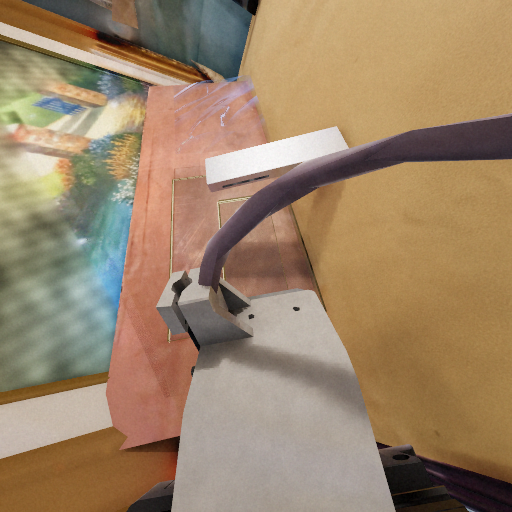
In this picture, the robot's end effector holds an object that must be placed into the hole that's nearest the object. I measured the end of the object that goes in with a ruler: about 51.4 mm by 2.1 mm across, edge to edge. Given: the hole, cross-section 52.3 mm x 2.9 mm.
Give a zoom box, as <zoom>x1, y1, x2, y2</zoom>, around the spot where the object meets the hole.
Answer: <zoom>150, 130, 340, 320</zoom>
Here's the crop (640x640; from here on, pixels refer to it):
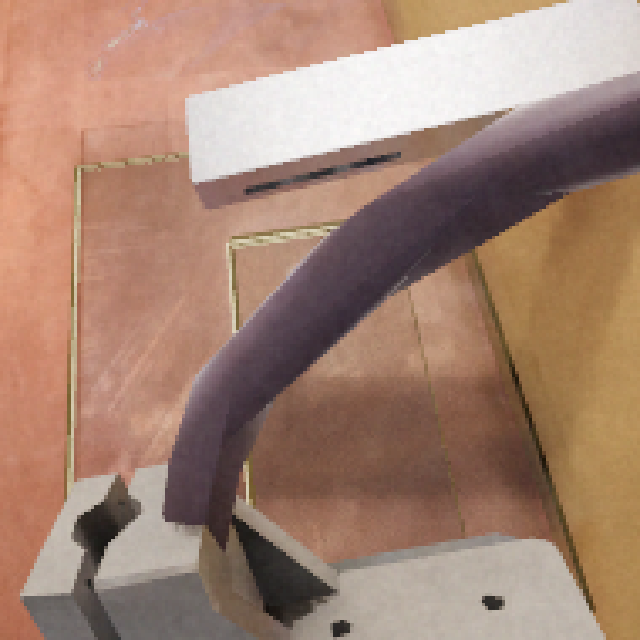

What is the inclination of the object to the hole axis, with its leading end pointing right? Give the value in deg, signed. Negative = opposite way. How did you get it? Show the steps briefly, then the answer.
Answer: Leading end at (310, 225)
50 mm back along its center line: (332, 369)
If it were straight, that would be at (333, 366)
The difference has a component of 2.4 px left
At about 3.63 px/mm, that's 2.4 / 3.63 = 0.7 mm
Its rear end leans asin(0.7 / 50) = 1° that way, so its leading end points right
So: 1

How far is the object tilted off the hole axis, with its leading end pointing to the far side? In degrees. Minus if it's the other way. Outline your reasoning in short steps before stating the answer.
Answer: Leading end at (310, 225)
50 mm back along its center line: (332, 369)
If it were straight, that would be at (333, 366)
The difference has a component of 3.0 px to the far side
At about 1.78 px/mm, that's 3.0 / 1.78 = 1.7 mm
Its rear end leans asin(1.7 / 50) = 2° that way, so its leading end points to the near side
So: -2

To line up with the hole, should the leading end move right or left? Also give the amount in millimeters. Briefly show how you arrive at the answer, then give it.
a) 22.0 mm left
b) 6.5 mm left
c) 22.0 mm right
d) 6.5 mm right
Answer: Leading end at (310, 225), hole at (321, 173)
Gap along the axis ≈ 22.4 mm
Pushed straight in, it lands at (300, 171)
Its miss has a component of 20.0 px left
Scale that way ≈ 3.09 px/mm
Offset = 20.0 / 3.09 = 6.5 mm
So: d

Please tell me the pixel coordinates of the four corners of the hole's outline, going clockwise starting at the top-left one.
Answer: (242, 188), (400, 151), (400, 158), (245, 195)

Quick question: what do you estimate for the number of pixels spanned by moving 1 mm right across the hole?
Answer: 3.1

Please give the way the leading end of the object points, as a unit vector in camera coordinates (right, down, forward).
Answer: [-0.15, -0.92, 0.37]
